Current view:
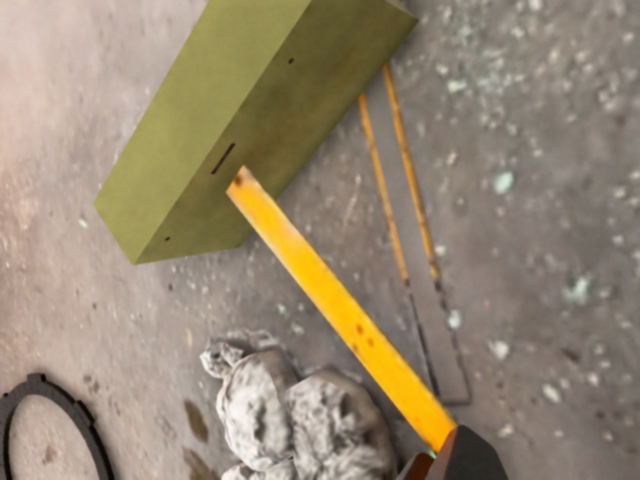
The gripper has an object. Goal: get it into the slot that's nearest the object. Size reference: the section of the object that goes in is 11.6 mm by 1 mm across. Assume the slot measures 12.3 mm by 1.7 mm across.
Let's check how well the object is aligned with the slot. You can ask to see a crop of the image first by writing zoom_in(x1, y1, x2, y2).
zoom_in(150, 110, 340, 300)
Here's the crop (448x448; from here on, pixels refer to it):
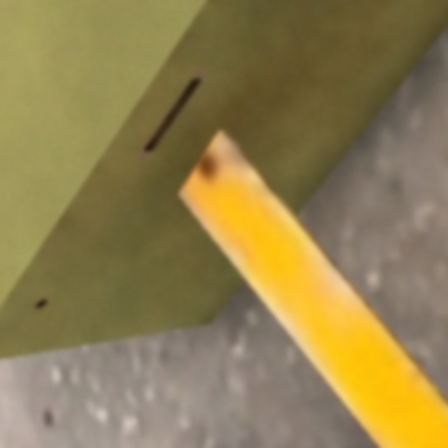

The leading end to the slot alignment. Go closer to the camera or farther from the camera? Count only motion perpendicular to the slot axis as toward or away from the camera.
Closer

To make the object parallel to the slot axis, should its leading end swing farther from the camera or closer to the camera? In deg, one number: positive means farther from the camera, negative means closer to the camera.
1

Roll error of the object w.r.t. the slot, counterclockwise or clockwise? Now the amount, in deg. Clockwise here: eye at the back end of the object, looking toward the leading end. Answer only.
3° counterclockwise

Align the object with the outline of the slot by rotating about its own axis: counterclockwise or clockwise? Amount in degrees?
3° clockwise

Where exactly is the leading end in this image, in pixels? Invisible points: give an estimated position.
x=200, y=161

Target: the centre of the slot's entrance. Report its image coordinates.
x=172, y=115

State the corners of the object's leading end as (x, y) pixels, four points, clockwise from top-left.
x=219, y=128, x=224, y=127, x=181, y=192, x=176, y=193

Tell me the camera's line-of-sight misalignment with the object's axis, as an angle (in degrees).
64

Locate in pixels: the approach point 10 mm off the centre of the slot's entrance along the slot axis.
x=217, y=173

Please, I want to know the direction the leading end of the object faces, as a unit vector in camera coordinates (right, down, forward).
[-0.62, -0.73, 0.28]

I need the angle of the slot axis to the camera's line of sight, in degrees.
60

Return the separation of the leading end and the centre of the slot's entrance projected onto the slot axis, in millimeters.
4.8

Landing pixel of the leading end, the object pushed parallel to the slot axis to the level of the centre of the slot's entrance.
x=179, y=133

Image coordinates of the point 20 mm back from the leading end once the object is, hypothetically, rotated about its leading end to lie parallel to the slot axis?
x=291, y=279
